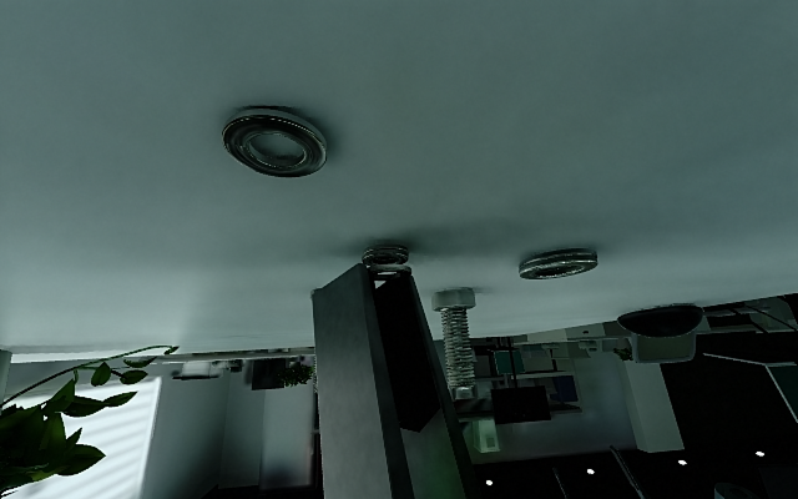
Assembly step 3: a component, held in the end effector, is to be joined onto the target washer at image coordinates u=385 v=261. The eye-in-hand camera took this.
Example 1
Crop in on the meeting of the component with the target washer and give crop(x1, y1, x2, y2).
crop(330, 190, 460, 320)
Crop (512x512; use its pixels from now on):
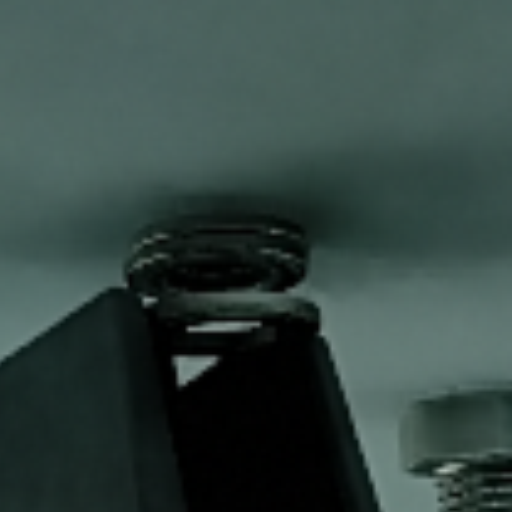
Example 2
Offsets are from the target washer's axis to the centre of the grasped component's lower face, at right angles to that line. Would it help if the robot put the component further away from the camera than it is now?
Yes
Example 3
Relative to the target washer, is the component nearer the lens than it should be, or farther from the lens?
Nearer
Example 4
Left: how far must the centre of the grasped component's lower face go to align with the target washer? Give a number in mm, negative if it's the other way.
0.5
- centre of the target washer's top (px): (216, 280)
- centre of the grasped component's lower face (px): (223, 317)
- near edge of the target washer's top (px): (215, 252)
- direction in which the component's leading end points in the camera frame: [-0.06, -0.94, 0.32]
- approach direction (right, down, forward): [-0.05, -0.95, 0.32]
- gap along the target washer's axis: 5.8 mm
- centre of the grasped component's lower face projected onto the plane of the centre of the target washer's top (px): (221, 262)
